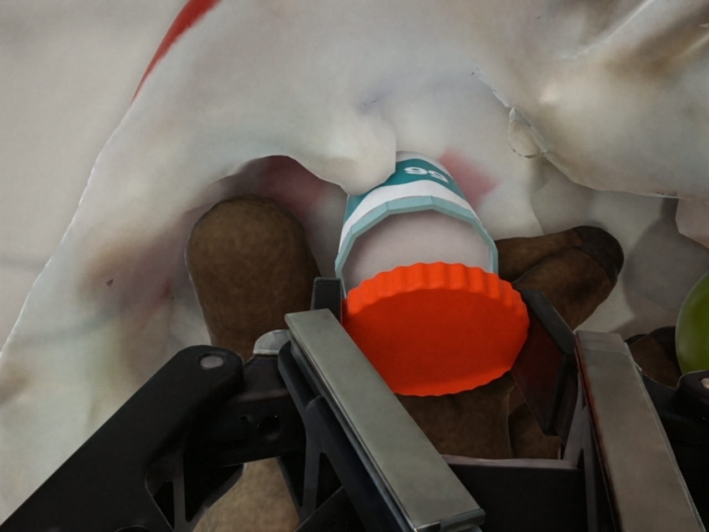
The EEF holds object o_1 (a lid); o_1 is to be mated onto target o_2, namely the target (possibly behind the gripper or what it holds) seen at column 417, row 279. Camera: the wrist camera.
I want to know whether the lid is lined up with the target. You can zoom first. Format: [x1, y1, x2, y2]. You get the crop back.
[240, 170, 550, 480]
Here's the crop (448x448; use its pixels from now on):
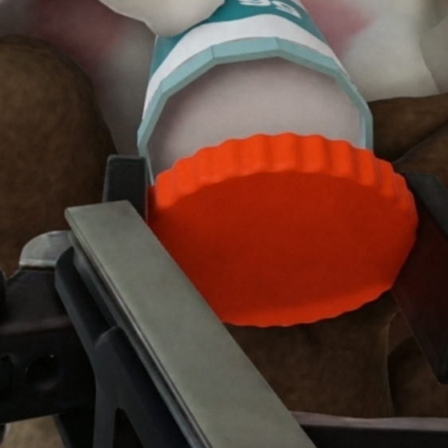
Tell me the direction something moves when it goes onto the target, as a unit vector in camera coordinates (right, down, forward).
[-0.02, -0.51, 0.86]
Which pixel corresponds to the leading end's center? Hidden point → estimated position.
[272, 222]
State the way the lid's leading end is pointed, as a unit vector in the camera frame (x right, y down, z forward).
[0.00, -0.75, 0.66]
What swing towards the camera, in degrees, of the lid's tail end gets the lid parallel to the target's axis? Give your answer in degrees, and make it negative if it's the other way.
17.4
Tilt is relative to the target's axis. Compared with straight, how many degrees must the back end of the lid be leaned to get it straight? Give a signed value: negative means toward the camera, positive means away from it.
-17.4°
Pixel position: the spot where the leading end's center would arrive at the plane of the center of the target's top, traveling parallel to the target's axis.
[266, 193]
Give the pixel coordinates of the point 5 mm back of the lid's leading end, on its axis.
[274, 244]
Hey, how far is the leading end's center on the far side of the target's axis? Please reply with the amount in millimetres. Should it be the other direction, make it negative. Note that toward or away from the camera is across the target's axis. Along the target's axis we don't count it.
9
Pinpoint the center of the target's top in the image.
[256, 158]
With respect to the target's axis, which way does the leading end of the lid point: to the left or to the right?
Right
